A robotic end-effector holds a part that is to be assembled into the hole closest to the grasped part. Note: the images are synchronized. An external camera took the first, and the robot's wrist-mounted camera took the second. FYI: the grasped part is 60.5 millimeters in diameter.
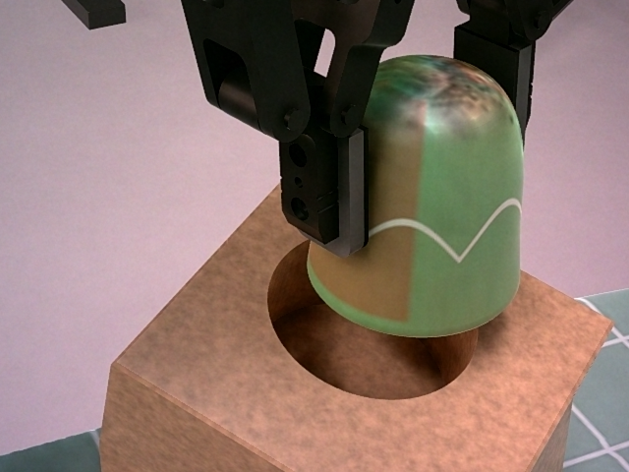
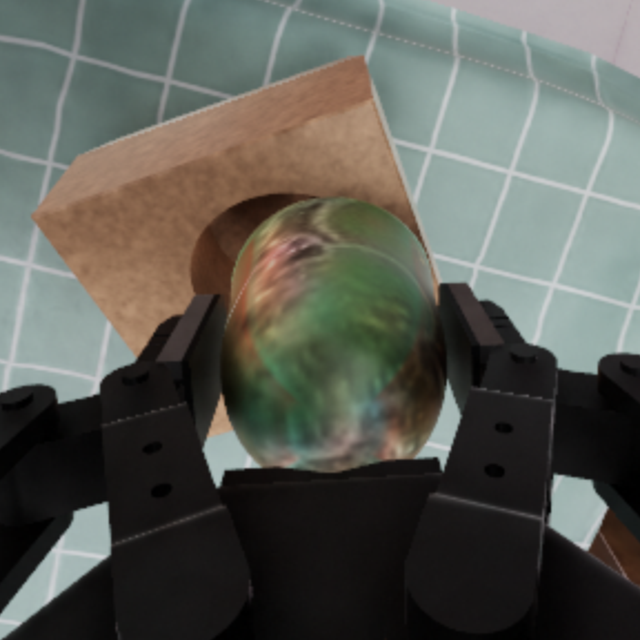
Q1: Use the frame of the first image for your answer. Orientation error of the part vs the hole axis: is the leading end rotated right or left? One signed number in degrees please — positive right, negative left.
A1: +12.7
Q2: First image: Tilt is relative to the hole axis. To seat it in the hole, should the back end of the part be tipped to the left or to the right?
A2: right
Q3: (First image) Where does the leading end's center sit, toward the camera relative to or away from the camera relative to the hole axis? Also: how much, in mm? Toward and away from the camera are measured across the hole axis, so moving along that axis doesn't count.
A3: Away, 12.0 mm
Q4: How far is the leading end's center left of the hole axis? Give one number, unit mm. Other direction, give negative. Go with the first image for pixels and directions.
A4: -6.4
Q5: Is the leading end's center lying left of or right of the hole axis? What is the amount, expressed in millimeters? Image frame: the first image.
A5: Right, 6.4 mm
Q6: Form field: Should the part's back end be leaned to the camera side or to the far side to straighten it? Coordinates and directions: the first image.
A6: The back end should be leaned 7.3° to the camera side.
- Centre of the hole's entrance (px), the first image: [373, 310]
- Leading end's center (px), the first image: [413, 269]
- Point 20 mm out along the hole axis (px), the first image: [390, 265]
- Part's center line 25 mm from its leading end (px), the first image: [418, 197]
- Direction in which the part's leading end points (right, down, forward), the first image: [-0.02, 0.80, 0.60]
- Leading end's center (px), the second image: [332, 291]
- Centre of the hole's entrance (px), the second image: [289, 276]
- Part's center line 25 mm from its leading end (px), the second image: [333, 333]
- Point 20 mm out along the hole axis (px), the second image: [286, 321]
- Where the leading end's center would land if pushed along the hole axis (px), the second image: [332, 272]
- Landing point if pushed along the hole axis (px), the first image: [405, 289]
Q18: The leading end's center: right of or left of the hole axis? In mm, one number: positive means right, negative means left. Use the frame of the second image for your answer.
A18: +13.6
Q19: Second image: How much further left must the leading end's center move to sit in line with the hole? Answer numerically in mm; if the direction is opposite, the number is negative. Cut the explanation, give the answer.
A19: +13.6
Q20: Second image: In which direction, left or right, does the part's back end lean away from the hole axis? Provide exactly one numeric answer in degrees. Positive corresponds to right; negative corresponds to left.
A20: -1.3
